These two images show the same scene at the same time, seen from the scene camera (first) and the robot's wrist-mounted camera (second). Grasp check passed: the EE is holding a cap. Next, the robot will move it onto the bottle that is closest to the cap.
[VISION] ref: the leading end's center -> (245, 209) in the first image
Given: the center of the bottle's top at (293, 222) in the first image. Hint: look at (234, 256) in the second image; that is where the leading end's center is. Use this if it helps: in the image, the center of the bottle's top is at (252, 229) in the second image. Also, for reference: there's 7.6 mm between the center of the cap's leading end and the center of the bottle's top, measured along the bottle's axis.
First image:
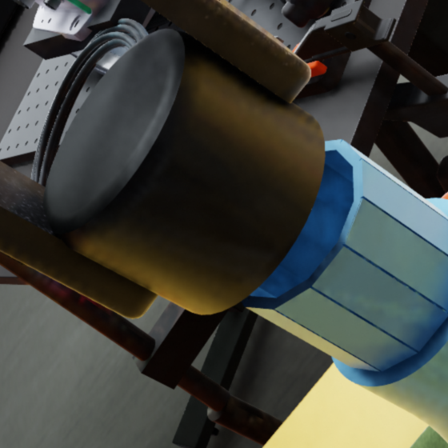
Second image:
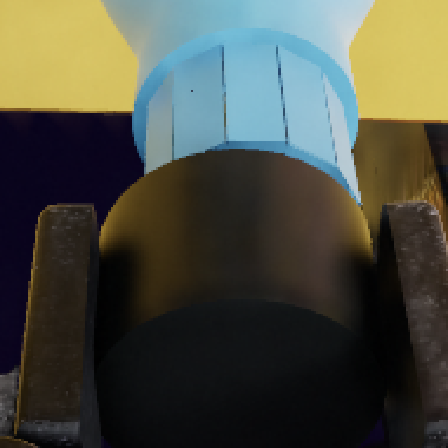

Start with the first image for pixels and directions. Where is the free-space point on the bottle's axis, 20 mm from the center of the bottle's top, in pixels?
(201, 162)

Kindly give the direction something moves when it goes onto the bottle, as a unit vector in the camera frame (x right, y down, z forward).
[0.72, 0.48, 0.49]

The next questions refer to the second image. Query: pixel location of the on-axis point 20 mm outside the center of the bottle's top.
(259, 329)

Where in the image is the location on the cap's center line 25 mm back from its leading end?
(240, 394)

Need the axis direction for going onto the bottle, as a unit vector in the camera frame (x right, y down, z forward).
[-0.09, -0.62, 0.78]

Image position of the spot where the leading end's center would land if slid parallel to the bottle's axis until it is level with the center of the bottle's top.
(232, 220)

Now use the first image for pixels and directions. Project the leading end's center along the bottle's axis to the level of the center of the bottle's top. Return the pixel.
(279, 231)

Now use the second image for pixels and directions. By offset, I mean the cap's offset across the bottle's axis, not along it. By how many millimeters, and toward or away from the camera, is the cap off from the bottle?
1.9 mm toward the camera.

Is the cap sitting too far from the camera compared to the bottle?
No

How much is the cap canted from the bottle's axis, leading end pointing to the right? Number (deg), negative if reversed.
0.4

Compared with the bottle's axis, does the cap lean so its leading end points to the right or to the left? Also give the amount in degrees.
right, 0.4 degrees

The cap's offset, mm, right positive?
-2.7 mm

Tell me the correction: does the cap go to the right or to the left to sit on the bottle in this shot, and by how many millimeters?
To the right, 2.7 millimeters
